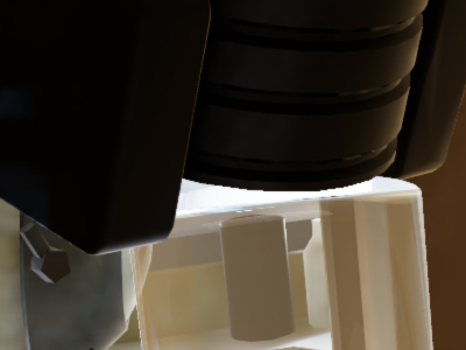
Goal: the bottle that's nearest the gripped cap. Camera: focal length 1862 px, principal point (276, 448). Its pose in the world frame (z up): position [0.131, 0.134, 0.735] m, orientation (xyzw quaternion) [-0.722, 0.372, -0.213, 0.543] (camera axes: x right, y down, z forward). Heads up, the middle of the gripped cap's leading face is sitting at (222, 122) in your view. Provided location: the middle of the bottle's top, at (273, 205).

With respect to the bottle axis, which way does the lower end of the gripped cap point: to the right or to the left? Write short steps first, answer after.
Lower end at (222, 122)
10 mm back along its center line: (241, 7)
If it were straight, that would be at (210, 1)
The difference has a component of 30.7 px to the right
At about 12.15 px/mm, that's 30.7 / 12.15 = 2.5 mm
Its tail end leans asin(2.5 / 10) = 14° that way, so its lower end points to the left
Answer: left
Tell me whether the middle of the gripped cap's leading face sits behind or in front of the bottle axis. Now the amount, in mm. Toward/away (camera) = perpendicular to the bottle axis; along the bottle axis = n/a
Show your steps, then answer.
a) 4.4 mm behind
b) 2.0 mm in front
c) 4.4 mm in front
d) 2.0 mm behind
Lower end at (222, 122), bottle at (273, 205)
Gap along the axis ≈ 7.1 mm
Pushed straight on, it lands at (231, 204)
Its miss has a component of 4.5 px away from the viewer
Scale that way ≈ 2.3 px/mm
Offset = 4.5 / 2.3 = 2.0 mm
Answer: d
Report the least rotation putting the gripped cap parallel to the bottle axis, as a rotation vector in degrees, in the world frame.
[-19, -1, 0]
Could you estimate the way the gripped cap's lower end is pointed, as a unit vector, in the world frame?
[-0.02, 0.32, -0.95]
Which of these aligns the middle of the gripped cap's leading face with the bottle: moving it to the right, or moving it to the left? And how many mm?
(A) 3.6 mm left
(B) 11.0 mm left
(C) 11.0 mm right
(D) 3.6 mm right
D
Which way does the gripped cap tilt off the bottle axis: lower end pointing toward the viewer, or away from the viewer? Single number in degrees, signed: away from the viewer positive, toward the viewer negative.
12
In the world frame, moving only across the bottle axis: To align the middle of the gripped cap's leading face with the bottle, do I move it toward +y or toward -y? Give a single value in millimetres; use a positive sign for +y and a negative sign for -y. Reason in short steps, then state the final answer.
Move to the right ≈ 3.6 mm, along [0.66, -0.75, 0.00]
Move away from the viewer ≈ -2.0 mm, along [0.75, 0.66, 0.00]
y: 3.6 × -0.75 + -2.0 × 0.66 = -4.0 mm
Answer: -4.0
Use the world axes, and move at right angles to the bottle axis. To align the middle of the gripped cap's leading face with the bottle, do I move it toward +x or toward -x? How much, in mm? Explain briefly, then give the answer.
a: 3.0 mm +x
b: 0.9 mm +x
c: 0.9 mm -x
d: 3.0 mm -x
Move to the right ≈ 3.6 mm, along [0.66, -0.75, 0.00]
Move away from the viewer ≈ -2.0 mm, along [0.75, 0.66, 0.00]
x: 3.6 × 0.66 + -2.0 × 0.75 = 0.9 mm
Answer: b
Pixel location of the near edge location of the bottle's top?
(278, 236)
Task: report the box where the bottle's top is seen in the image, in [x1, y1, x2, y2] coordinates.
[124, 174, 421, 239]
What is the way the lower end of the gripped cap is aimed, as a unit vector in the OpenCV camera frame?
[-0.17, 0.86, 0.49]
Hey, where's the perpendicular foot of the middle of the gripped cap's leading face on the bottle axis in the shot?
(265, 121)
